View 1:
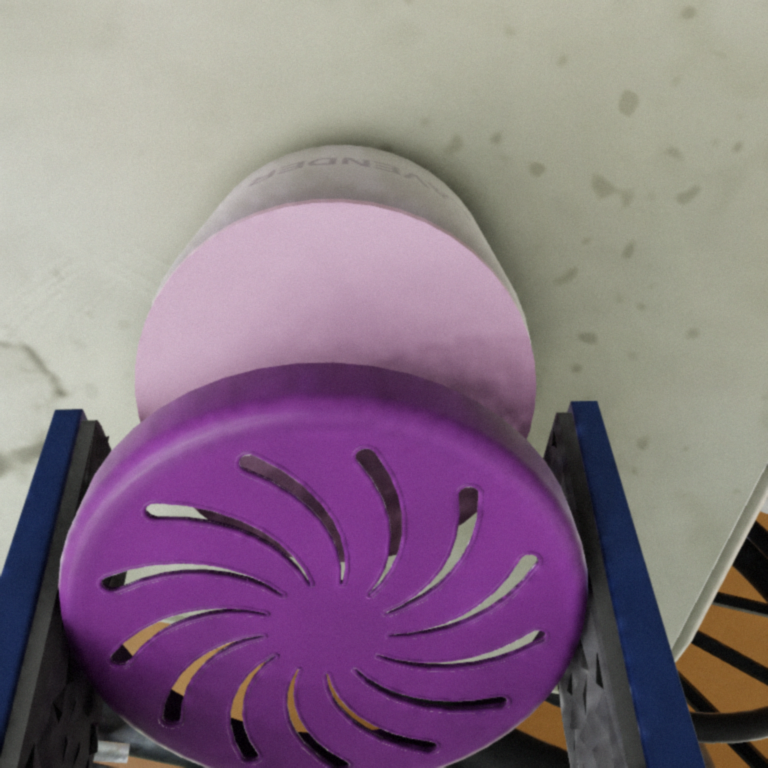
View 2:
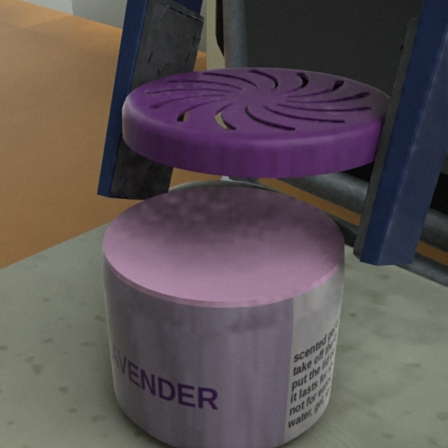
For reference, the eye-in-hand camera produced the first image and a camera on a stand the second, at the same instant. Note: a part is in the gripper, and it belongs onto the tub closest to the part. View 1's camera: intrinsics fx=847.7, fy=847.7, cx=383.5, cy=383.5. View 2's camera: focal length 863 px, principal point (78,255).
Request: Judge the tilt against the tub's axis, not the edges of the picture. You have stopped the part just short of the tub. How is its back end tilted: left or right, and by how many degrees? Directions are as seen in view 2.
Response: Right, 2°
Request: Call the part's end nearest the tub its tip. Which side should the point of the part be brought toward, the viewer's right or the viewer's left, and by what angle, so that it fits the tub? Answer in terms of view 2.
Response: The viewer's right, 2°
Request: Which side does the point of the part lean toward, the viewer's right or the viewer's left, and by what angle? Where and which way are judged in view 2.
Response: The viewer's left, 2°
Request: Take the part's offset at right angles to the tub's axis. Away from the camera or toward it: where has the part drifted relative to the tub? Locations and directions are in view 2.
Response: Away from it
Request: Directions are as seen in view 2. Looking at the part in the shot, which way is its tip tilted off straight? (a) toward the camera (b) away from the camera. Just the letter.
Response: a
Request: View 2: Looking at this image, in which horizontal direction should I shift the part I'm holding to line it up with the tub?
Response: To the left.
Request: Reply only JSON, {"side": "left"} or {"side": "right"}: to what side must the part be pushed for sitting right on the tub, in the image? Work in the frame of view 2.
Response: {"side": "left"}
